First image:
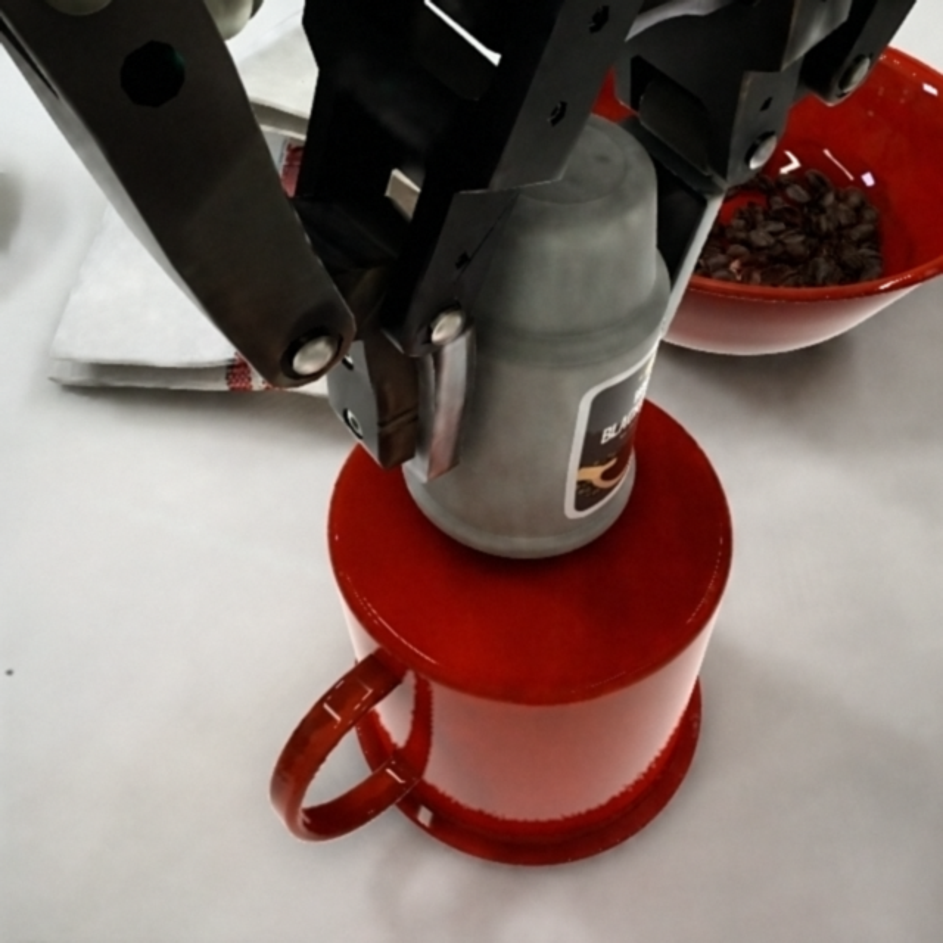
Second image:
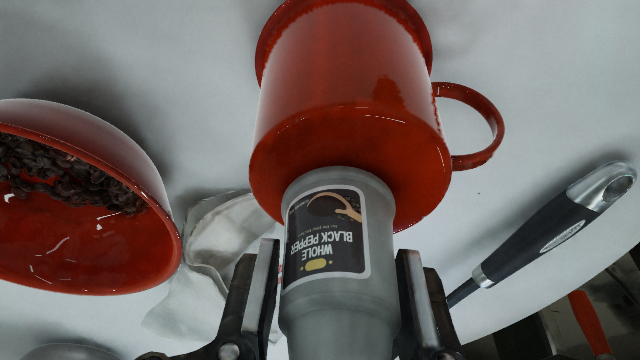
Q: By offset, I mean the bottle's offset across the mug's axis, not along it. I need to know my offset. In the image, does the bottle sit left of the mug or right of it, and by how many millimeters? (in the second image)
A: Left of it, 4 mm

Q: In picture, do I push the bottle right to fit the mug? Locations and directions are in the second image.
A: Yes

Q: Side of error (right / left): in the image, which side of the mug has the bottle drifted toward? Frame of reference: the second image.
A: Left

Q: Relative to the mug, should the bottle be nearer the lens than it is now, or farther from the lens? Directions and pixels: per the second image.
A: Nearer

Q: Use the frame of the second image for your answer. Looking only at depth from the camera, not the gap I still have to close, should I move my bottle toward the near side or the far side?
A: Toward the near side.

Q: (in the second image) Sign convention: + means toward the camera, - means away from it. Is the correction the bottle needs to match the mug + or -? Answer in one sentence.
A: The correction is +.

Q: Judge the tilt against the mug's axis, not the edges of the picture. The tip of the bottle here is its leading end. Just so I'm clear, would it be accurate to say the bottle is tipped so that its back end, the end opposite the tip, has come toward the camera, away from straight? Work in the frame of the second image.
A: Yes

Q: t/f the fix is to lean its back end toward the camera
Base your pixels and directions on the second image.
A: false

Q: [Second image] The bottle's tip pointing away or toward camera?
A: away
